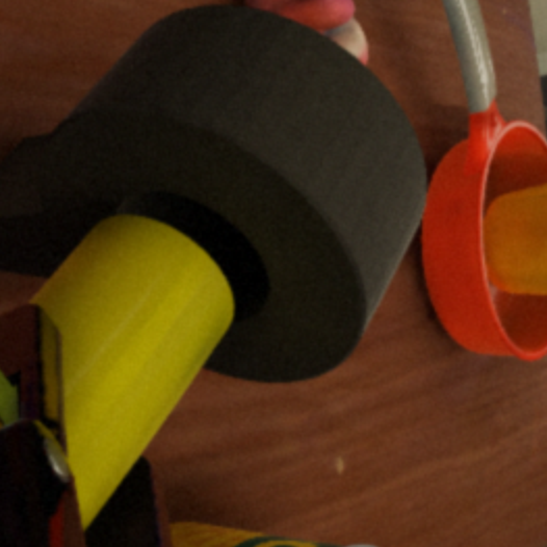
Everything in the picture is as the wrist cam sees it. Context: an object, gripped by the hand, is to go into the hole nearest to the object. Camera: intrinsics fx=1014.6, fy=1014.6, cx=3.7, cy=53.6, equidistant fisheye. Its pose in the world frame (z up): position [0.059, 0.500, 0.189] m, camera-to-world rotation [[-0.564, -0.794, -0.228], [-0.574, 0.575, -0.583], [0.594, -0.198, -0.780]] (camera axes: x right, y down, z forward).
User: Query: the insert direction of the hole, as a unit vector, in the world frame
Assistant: [-0.02, -1.00, 0.00]
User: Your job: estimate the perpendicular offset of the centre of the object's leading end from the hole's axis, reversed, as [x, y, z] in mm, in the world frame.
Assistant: [-0.2, 0.0, 3.8]
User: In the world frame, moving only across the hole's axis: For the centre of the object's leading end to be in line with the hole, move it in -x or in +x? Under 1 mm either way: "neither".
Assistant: neither
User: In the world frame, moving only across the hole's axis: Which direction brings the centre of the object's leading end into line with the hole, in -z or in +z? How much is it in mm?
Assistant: +z, 4 mm
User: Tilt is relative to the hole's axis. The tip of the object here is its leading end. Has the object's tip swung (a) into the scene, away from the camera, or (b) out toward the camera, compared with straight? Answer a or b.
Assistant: a
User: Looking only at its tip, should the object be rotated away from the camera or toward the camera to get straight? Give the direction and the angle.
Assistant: Toward the camera, 3.1°
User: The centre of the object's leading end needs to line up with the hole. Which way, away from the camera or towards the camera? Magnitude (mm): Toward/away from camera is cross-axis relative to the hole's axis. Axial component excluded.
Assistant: Towards, 3 mm
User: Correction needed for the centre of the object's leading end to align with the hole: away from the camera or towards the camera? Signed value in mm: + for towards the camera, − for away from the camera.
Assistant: 3
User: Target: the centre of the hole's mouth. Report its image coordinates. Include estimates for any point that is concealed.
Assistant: x=190, y=259
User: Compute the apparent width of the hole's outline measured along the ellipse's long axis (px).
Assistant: 175 px
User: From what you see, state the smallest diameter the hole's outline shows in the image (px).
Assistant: 100 px
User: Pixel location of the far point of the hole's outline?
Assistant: x=162, y=296
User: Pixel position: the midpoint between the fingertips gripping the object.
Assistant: x=42, y=421
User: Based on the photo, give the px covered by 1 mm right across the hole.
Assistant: 5.6
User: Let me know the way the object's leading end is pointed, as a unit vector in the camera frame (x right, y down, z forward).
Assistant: [0.58, -0.52, 0.63]
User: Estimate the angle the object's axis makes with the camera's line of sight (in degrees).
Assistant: 54.8°
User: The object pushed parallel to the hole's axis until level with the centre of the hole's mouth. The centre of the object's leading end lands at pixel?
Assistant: x=174, y=259
